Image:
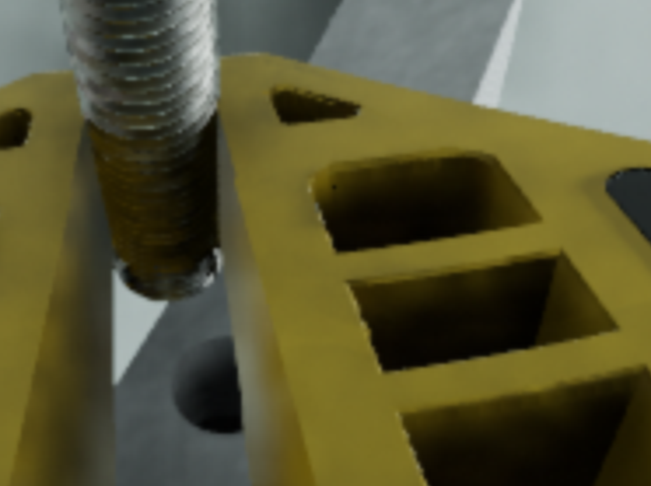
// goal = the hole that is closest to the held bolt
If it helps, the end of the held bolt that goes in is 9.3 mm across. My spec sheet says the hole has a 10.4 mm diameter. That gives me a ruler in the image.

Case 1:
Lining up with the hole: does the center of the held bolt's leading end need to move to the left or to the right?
right
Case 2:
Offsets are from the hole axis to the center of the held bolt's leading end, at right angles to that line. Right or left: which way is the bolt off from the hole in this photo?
It's off to the left.
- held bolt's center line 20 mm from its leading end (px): (156, 149)
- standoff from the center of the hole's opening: 15.9 mm
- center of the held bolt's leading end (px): (169, 257)
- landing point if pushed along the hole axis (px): (175, 338)
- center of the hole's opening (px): (226, 384)
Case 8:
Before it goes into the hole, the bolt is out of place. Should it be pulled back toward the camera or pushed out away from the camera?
Pulled back
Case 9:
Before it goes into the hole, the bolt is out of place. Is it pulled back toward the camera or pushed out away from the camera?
Pushed out
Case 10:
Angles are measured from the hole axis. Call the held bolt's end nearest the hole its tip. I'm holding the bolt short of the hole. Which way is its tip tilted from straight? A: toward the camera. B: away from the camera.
B
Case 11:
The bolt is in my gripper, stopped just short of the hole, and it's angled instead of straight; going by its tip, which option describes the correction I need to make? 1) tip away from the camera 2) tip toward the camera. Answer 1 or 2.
2
